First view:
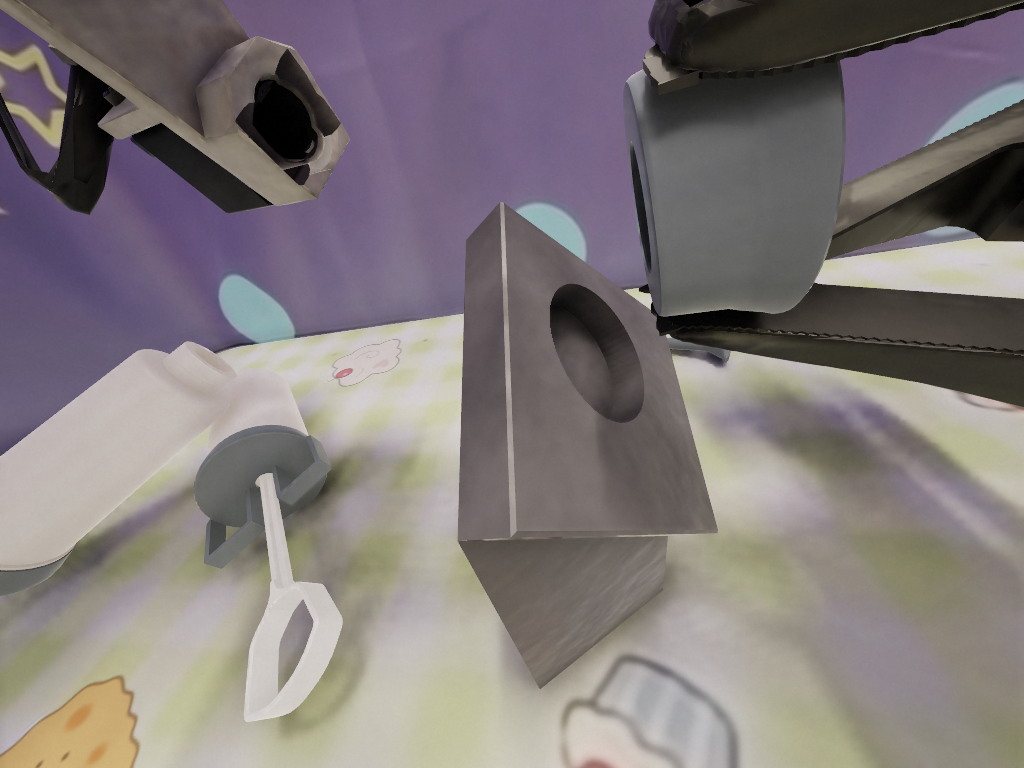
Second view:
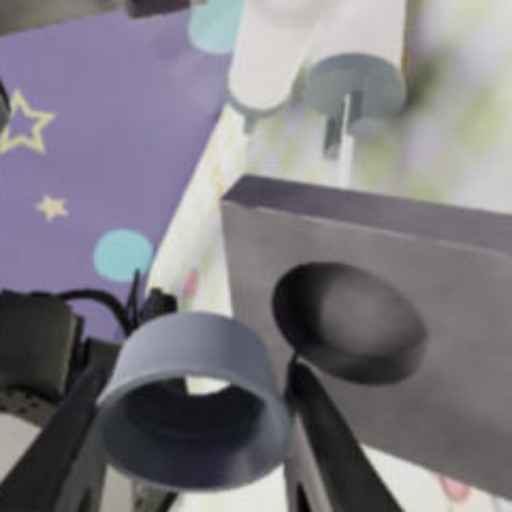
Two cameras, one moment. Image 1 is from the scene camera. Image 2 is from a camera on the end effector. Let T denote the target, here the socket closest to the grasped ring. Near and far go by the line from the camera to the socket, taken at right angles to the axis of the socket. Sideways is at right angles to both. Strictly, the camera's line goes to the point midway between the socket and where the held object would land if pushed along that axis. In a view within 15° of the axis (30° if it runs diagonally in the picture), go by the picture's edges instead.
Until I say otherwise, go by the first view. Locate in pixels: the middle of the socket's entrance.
[601, 350]

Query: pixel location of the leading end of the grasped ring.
[640, 212]

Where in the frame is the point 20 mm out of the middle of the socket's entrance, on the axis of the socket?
[688, 307]

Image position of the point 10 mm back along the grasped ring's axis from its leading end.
[719, 187]

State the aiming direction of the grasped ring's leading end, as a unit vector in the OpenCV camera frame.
[-0.92, 0.16, 0.35]

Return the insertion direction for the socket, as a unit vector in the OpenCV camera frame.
[-0.65, 0.34, 0.68]

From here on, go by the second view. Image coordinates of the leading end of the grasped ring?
[196, 365]

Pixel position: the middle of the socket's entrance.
[343, 326]

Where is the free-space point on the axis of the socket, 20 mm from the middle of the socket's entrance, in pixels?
[315, 398]

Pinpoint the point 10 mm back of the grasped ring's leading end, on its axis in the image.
[193, 410]

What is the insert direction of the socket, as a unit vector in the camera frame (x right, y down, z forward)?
[0.47, -0.44, 0.76]

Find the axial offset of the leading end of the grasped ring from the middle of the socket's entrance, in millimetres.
24.4

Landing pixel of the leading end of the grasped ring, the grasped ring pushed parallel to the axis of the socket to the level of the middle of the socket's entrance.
[246, 289]

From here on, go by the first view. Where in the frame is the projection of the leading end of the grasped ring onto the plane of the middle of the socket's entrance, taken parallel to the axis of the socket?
[526, 298]

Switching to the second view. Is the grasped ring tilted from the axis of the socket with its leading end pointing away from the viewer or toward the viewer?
away

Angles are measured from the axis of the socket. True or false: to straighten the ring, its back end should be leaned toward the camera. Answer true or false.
false

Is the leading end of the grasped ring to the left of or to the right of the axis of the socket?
left

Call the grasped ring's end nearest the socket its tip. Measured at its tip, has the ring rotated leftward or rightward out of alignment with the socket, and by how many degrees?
Leftward, 26°

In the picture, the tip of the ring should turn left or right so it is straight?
right
